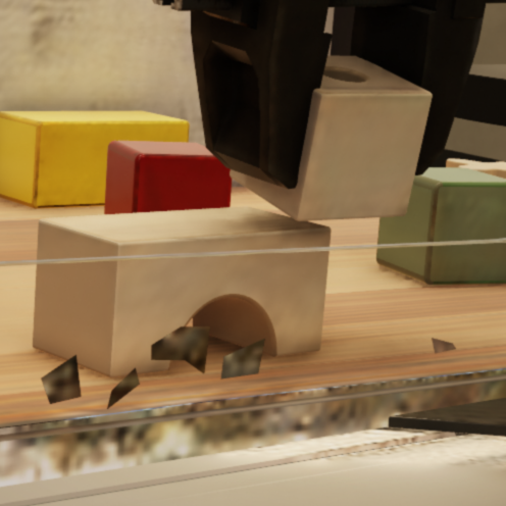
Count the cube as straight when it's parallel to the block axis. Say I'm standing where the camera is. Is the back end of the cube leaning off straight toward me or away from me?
Toward
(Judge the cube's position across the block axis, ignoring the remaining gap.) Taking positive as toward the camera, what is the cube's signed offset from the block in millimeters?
-12.7 mm
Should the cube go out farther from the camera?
No
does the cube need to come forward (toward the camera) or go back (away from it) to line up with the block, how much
forward, 12.7 mm
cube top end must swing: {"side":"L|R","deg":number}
{"side":"L","deg":5}
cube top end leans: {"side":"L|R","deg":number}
{"side":"R","deg":5}
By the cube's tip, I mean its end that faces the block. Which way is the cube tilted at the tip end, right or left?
Left
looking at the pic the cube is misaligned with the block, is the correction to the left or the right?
to the left
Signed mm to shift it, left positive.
28.0 mm
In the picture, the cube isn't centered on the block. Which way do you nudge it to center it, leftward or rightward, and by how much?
Leftward, 28.0 mm
